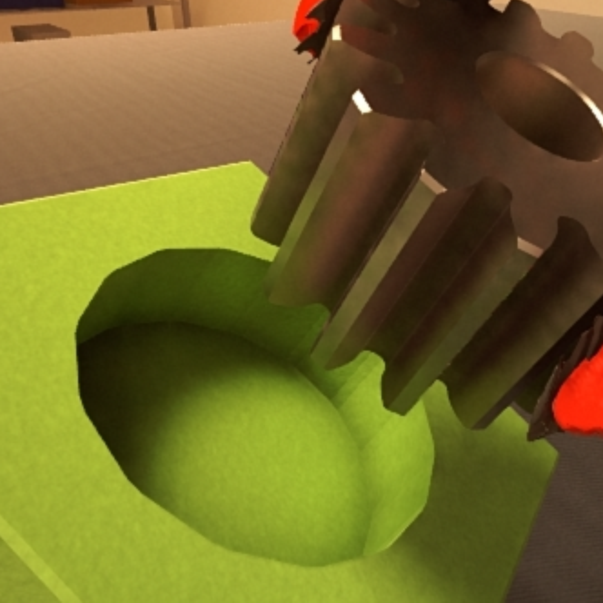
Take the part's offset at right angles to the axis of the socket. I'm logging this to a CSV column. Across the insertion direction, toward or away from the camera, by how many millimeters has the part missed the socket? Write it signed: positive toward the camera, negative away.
-3.6
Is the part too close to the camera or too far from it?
Too far
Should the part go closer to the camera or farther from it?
Closer
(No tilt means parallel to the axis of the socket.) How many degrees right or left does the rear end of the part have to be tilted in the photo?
4° right.
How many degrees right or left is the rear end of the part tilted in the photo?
4° left.
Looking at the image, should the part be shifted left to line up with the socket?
Yes
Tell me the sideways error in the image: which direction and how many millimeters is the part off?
Right, 5.0 mm
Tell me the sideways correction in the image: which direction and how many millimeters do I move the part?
Left, 5.0 mm
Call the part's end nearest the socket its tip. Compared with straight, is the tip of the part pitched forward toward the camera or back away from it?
The tip is pitched back away from the camera.
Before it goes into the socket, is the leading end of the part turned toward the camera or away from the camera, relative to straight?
away
